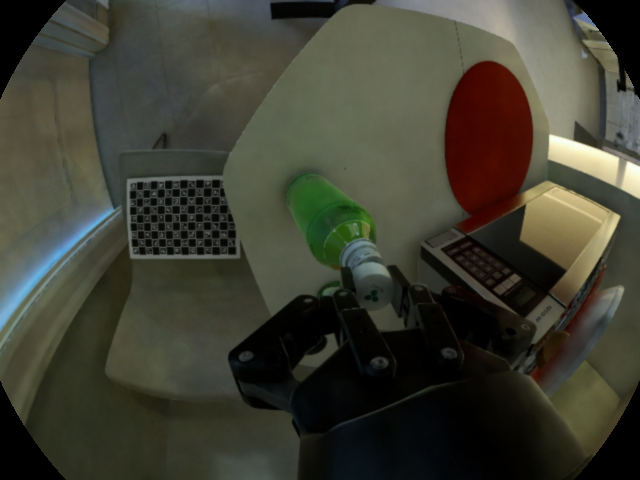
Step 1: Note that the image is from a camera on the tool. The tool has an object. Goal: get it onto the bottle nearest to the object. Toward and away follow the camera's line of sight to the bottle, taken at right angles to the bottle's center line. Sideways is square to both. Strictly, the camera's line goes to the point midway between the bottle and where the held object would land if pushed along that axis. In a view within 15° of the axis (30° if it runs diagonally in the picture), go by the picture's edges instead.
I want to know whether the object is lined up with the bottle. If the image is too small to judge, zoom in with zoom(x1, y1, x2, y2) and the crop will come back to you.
zoom(330, 230, 430, 330)
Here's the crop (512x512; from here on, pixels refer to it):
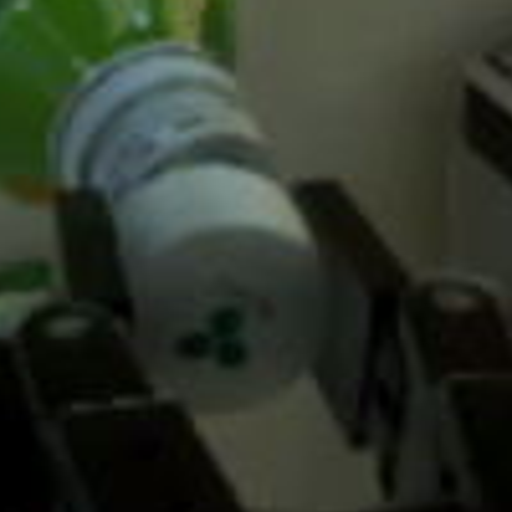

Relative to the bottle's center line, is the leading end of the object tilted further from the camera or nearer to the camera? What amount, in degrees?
16° further

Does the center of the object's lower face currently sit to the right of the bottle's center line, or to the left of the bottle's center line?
Left

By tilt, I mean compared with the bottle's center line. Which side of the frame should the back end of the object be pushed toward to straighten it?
Right
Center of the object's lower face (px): (201, 259)
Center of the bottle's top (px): (204, 207)
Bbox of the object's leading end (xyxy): [93, 162, 306, 349]
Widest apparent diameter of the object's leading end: 216 px
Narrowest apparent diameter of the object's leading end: 184 px
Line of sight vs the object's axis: 31°
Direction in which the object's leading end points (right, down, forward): [0.02, -0.34, 0.94]
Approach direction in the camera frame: [-0.27, -0.44, 0.85]
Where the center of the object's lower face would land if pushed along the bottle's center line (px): (173, 222)
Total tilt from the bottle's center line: 19°
